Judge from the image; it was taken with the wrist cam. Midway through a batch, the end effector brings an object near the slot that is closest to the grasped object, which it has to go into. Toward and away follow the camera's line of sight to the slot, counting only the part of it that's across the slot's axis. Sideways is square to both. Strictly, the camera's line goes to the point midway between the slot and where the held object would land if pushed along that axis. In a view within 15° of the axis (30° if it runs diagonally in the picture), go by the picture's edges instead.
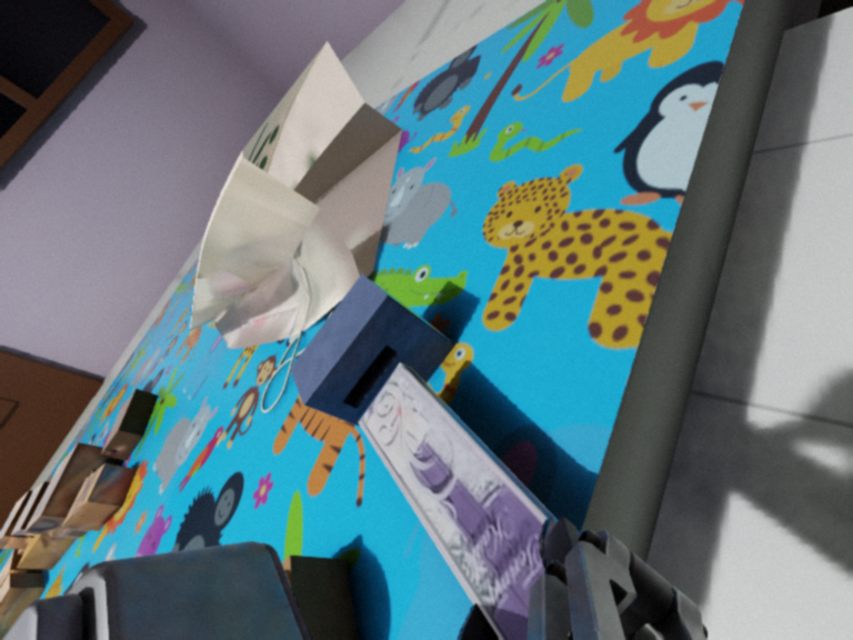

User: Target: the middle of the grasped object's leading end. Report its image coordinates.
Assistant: (384, 394)
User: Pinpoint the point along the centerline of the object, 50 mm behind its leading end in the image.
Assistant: (425, 446)
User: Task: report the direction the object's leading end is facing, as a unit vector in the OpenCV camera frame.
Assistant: [-0.55, -0.44, 0.71]
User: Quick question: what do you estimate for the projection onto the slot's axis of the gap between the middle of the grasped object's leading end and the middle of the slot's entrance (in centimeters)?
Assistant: 2.26 cm
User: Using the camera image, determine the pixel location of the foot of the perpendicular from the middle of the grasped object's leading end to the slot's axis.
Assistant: (383, 394)
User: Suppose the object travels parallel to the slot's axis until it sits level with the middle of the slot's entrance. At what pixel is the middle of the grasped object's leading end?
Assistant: (372, 376)
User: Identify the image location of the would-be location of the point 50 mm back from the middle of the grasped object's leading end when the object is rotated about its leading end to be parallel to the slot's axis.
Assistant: (418, 443)
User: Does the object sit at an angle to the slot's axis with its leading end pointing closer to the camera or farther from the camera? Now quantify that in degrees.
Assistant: closer, 6.3°
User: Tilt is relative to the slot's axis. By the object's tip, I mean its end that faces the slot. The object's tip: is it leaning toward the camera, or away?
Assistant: toward
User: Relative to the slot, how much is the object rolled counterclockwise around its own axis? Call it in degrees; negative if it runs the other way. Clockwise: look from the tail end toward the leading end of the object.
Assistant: 3.0
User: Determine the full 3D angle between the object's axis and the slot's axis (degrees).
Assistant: 6.7°
